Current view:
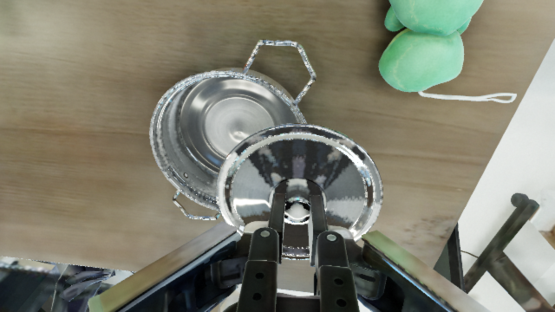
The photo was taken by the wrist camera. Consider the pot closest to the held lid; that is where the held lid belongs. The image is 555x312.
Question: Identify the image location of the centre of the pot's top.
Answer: (230, 152)

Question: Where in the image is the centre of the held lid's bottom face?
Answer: (297, 198)

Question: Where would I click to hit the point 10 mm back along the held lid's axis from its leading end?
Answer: (297, 209)

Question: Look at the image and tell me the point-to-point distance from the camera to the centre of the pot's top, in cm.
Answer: 18.4 cm

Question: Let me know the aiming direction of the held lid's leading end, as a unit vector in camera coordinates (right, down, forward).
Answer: [0.07, -0.48, 0.87]

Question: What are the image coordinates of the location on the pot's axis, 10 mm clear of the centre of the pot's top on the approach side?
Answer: (227, 161)

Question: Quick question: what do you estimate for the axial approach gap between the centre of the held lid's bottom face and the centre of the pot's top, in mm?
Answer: 12.3

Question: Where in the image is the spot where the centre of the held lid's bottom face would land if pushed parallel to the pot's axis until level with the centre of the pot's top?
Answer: (298, 186)

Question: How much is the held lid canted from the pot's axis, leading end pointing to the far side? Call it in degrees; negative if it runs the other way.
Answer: 3

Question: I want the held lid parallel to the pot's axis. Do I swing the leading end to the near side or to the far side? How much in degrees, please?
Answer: 3 degrees to the near side

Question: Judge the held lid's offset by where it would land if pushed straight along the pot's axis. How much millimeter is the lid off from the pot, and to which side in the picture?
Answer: 45.2 mm to the right

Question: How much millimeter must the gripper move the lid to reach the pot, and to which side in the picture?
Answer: 45.2 mm to the left

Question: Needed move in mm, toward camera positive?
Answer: 14.6 mm

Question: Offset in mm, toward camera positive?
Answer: -14.6 mm
